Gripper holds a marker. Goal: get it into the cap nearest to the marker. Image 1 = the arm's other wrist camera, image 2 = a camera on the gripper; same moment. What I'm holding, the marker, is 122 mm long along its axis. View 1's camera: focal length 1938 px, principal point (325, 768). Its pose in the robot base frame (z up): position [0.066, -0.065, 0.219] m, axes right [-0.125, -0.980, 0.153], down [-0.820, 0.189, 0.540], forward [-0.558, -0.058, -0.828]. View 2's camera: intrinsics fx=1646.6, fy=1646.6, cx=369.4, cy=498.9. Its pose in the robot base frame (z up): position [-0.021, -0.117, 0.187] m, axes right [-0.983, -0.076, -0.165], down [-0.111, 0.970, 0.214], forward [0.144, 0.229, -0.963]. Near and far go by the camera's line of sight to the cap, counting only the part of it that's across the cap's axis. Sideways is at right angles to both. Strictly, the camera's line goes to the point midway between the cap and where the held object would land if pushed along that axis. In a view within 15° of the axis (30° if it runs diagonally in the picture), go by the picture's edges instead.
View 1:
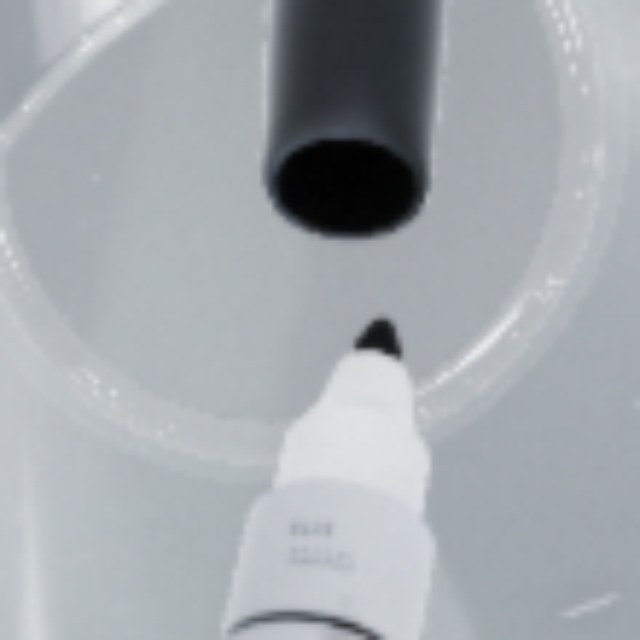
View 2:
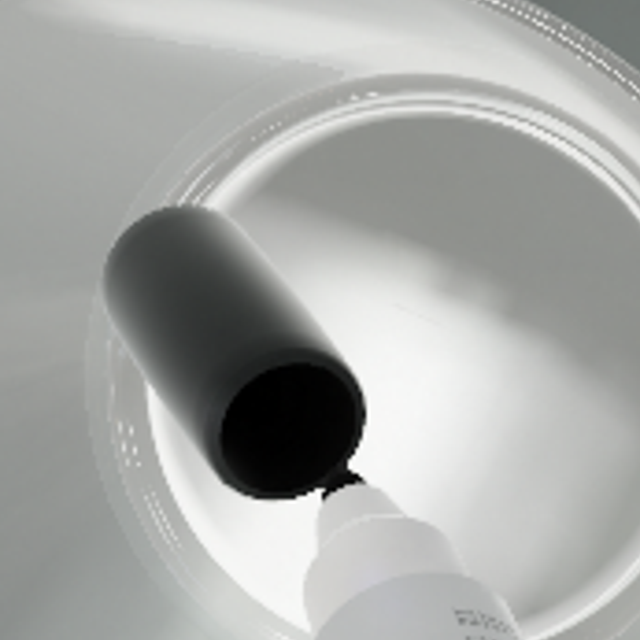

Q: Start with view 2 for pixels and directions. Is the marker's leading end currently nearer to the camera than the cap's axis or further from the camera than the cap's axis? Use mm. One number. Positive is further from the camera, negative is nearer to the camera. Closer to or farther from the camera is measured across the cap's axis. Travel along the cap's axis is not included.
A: -4.6
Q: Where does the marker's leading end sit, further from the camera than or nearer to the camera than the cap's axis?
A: nearer
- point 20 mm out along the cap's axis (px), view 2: (367, 535)
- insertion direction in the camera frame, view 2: [-0.36, -0.48, 0.80]
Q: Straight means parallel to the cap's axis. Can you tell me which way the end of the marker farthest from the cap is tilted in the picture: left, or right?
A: Left
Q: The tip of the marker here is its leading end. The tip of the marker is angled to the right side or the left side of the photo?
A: It is angled to the right side.
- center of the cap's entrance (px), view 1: (346, 187)
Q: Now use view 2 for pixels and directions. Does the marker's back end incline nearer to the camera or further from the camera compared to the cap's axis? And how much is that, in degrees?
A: 0°
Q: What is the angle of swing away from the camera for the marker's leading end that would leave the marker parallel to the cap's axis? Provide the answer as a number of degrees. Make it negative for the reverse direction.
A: 0
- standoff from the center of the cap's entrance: 16.7 mm
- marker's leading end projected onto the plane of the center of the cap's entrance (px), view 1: (391, 172)
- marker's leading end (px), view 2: (337, 472)
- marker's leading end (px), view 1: (383, 321)
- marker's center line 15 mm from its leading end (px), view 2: (380, 581)
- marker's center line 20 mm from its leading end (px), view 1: (348, 498)
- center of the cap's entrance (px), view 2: (289, 429)
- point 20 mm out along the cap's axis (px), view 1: (334, 366)
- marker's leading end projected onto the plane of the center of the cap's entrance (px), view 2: (273, 387)
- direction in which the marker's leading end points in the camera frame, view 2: [-0.24, -0.56, 0.79]
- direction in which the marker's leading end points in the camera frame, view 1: [0.16, -0.86, 0.49]
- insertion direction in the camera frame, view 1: [0.06, -0.92, 0.39]
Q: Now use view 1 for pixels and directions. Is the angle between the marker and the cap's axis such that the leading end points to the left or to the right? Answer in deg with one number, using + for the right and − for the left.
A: +6
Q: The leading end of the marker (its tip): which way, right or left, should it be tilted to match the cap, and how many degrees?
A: Left, 6°
